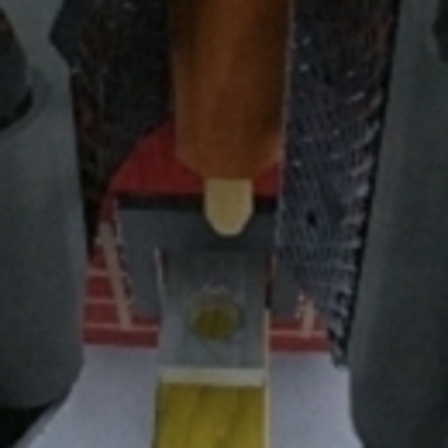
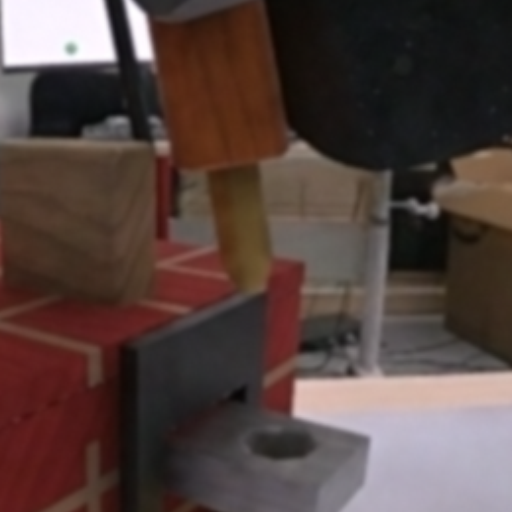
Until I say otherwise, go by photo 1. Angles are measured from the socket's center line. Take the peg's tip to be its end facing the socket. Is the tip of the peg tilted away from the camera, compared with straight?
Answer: No
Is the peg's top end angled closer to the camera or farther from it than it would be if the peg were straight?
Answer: It's angled farther from the camera.
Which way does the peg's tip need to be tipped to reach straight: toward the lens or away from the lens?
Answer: Away from the lens, by 11.3°.
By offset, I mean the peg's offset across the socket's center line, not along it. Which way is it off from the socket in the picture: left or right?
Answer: Right
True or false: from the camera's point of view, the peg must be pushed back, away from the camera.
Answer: False
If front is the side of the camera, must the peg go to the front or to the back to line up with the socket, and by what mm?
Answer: To the front, 5.8 mm.
